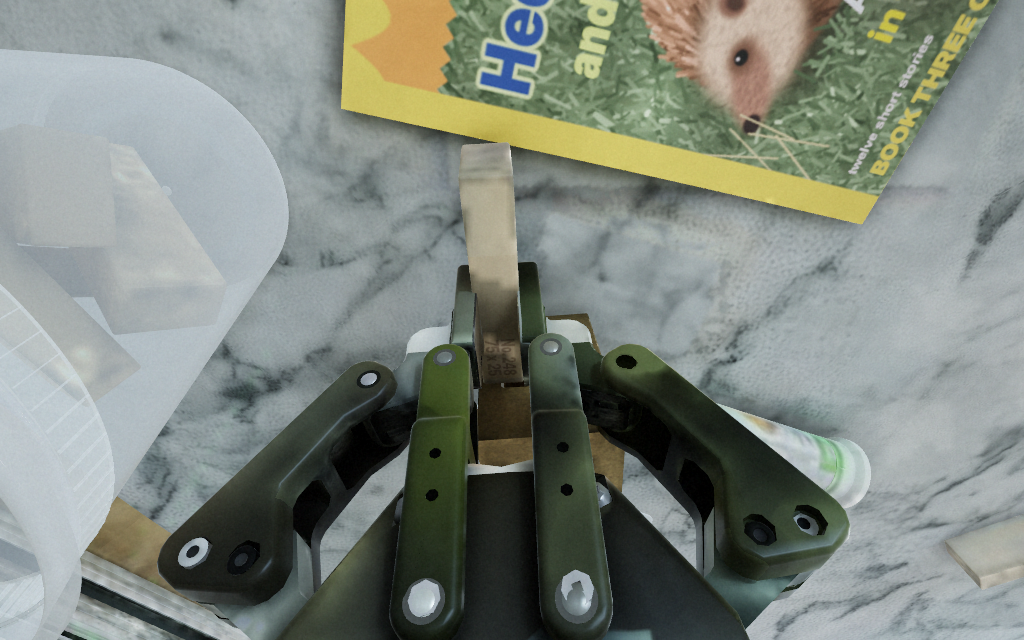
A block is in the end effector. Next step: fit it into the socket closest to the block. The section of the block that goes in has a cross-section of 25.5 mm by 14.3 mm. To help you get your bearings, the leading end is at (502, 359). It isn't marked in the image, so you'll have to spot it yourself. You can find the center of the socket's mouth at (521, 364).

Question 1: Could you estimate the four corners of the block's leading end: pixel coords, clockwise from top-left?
(483, 338), (519, 335), (523, 383), (483, 385)
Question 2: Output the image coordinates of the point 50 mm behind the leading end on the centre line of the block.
(491, 239)
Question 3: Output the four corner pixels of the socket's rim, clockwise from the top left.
(500, 345), (539, 342), (545, 385), (501, 388)
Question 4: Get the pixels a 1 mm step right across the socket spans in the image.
2.7
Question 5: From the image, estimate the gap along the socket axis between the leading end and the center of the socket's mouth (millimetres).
3 mm
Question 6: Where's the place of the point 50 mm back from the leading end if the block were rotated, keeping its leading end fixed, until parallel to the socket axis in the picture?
(490, 230)
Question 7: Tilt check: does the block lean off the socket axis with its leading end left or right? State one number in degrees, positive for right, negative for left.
0
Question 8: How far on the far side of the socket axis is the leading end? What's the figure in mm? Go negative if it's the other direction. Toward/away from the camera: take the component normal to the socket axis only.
0
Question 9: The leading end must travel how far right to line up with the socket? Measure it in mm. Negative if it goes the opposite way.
7
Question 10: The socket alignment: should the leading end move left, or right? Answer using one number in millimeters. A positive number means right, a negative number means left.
7
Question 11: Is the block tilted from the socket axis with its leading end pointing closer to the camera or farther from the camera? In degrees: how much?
Farther, 8°
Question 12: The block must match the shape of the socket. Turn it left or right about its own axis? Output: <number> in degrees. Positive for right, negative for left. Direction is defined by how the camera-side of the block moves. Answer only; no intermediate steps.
0
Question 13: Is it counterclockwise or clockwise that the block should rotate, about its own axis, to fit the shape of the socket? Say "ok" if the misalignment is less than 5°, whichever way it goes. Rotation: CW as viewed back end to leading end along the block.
ok
